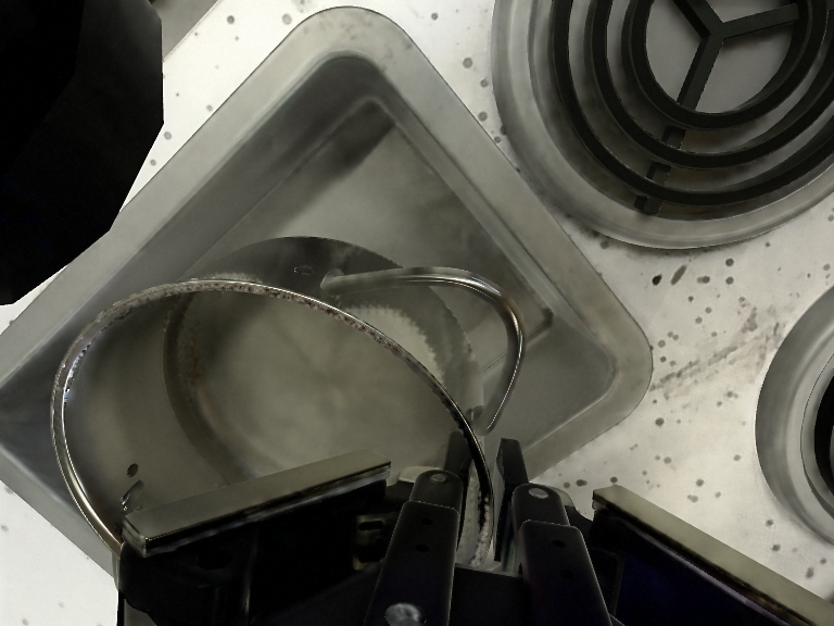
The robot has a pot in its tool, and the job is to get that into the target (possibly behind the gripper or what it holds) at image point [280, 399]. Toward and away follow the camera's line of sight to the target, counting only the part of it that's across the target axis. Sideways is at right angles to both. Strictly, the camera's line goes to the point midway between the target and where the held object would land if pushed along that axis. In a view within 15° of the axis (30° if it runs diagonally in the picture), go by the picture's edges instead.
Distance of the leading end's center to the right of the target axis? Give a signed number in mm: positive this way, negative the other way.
12.2

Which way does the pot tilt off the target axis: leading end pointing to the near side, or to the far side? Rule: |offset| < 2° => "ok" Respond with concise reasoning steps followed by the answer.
If it were straight, the pot would be seen about 27° from end-on
It's seen about 37° from end-on
Its rear end leans 37 - 27 = 10° to the far side, so its leading end points to the near side
So: Near side

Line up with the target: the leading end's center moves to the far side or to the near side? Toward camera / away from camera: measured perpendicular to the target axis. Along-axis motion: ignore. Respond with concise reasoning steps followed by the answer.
Leading end at (330, 378), target at (280, 399)
Gap along the axis ≈ 8.2 mm
Pushed straight in, it lands at (334, 370)
Its miss has a component of 52.8 px to the near side
Scale that way ≈ 2.24 px/mm
Offset = 52.8 / 2.24 = 23.6 mm
So: Far side
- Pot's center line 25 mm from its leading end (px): (308, 416)
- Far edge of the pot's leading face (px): (277, 463)
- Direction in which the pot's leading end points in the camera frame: [0.16, -0.42, 0.89]
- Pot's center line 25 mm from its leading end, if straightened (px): (314, 407)
